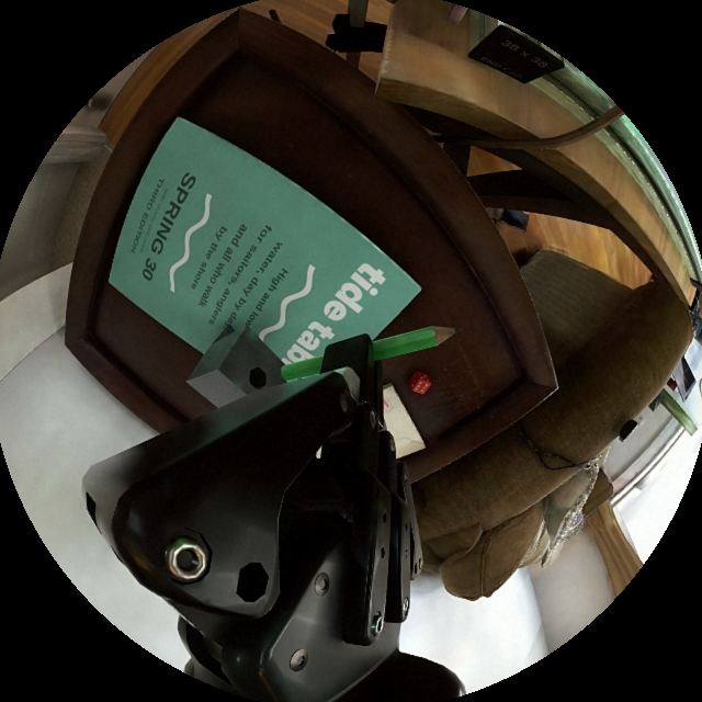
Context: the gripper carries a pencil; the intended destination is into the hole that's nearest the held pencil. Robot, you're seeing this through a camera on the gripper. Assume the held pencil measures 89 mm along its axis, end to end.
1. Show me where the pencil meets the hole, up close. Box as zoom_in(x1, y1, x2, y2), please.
zoom_in(210, 330, 330, 450)
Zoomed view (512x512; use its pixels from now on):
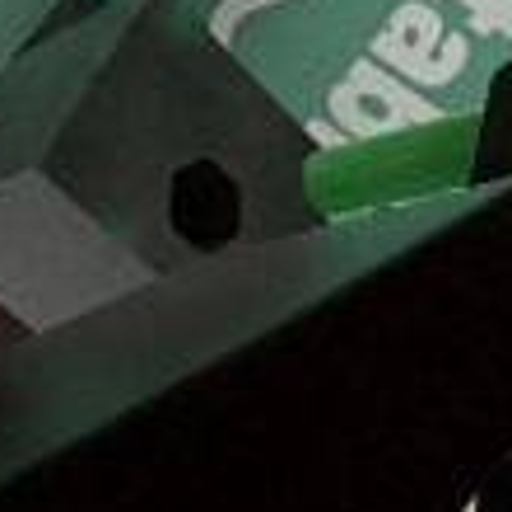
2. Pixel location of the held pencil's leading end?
(323,183)
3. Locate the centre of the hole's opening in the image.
(205,205)
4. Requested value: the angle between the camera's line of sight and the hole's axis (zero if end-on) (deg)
37°
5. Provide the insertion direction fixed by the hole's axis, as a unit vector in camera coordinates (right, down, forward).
[-0.83, 0.22, 0.51]
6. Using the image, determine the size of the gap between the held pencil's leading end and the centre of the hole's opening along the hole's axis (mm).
13.2 mm
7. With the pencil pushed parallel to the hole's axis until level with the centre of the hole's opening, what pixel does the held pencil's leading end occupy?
(258,200)
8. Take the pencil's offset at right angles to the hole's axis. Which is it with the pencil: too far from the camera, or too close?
Too far from the camera, 8.9 mm.
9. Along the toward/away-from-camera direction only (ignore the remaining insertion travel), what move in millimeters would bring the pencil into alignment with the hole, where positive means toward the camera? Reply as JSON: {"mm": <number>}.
{"mm": 8.9}
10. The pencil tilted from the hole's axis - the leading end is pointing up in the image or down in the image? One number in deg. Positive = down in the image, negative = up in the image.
0
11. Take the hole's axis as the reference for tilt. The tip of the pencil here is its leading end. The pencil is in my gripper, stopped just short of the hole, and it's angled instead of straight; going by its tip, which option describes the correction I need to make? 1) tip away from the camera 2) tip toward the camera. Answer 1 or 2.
1
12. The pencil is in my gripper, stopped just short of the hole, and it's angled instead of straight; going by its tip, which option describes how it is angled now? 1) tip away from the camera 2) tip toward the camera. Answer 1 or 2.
2
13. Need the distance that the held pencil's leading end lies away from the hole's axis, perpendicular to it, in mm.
9.0 mm
